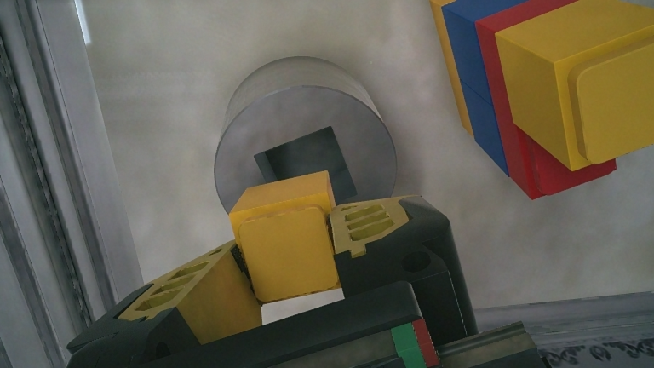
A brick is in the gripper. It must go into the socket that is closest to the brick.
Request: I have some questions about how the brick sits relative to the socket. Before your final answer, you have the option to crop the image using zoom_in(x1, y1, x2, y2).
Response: zoom_in(140, 30, 460, 350)
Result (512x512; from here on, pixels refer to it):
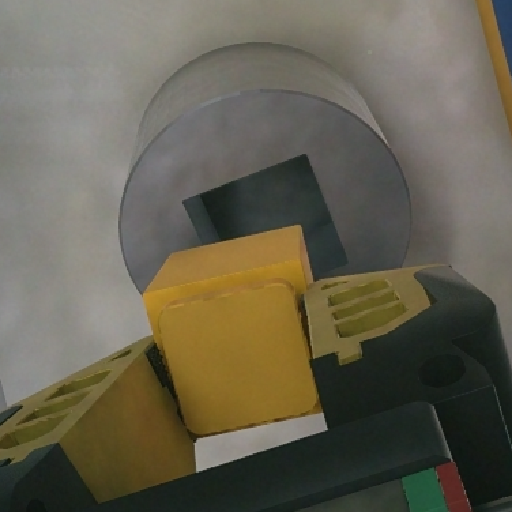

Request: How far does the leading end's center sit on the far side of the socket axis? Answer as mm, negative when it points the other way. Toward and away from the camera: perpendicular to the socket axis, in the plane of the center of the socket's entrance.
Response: +12

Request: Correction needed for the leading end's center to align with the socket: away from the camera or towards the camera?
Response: towards

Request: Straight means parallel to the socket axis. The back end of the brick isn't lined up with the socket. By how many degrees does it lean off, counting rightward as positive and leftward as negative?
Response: -4.0°

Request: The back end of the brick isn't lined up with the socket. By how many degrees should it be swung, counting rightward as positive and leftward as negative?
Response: +4.0°

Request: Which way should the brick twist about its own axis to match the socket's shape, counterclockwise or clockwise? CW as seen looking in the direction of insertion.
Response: counterclockwise

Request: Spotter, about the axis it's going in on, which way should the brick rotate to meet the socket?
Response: Counterclockwise

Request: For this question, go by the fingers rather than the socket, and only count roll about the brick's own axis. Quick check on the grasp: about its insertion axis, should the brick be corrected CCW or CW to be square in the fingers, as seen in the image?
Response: CCW

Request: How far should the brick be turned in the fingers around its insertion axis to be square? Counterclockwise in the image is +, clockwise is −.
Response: 6.7°

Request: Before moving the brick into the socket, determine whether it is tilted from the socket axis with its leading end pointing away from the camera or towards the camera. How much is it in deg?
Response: 15.3° away

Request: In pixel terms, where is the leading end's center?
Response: (250, 301)

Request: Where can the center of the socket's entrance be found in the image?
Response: (267, 232)

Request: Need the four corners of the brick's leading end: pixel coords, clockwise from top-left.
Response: (170, 253), (300, 224), (329, 349), (202, 376)

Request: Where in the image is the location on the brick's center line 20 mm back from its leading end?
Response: (245, 325)

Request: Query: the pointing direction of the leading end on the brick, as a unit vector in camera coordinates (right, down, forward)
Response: [0.00, -0.20, 0.98]

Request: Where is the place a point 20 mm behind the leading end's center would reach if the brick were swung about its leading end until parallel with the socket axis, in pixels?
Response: (254, 347)

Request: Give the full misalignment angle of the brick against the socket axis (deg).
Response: 15.8
